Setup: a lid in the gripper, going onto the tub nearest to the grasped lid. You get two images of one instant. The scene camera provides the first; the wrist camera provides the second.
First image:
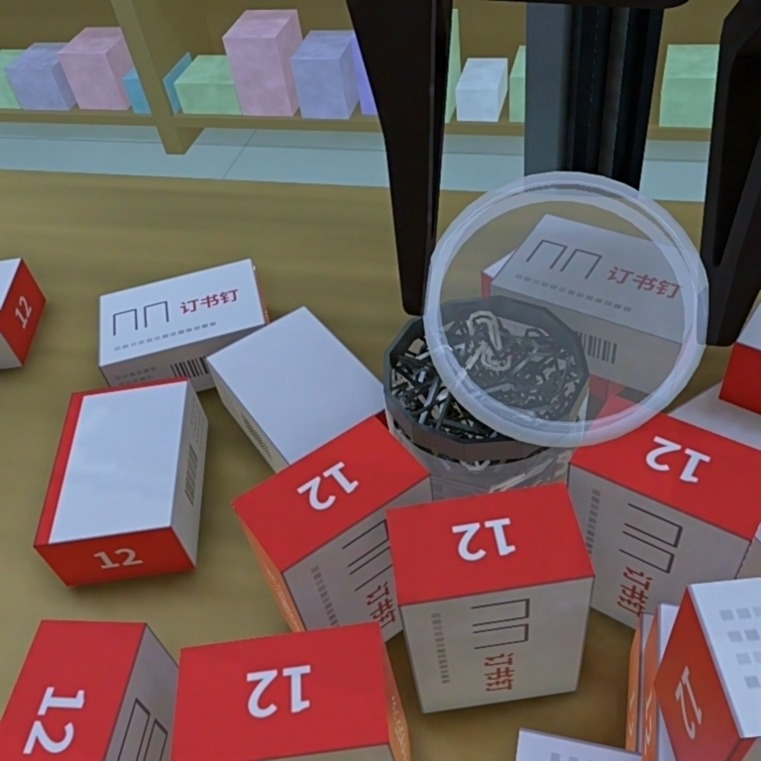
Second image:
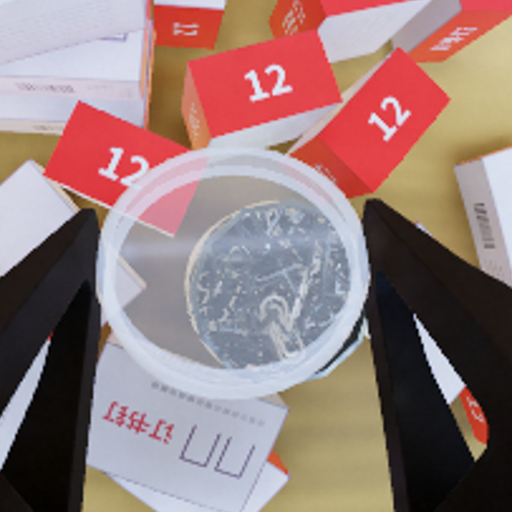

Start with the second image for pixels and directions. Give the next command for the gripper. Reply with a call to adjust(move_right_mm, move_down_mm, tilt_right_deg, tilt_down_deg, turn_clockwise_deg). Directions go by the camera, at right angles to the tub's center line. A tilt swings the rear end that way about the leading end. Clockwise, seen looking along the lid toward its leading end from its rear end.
adjust(17.0, 7.6, 6, 29, 0)
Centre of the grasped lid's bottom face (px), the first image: (559, 313)
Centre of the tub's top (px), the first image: (483, 363)
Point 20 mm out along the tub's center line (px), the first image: (480, 300)
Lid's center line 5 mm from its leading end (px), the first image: (562, 305)
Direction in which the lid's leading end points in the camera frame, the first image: [0.09, 0.22, 0.97]
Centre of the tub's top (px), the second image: (286, 294)
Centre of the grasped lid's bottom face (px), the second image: (232, 270)
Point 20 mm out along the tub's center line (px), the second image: (305, 302)
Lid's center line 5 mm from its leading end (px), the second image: (232, 260)
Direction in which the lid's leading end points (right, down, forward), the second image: [0.06, 0.59, 0.81]
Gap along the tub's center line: 24.1 mm
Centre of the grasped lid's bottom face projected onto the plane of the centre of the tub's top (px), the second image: (220, 265)
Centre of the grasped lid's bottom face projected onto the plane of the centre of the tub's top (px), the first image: (554, 391)
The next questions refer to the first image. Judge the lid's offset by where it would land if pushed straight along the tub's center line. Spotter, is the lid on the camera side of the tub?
Yes
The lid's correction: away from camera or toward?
Away from the camera.
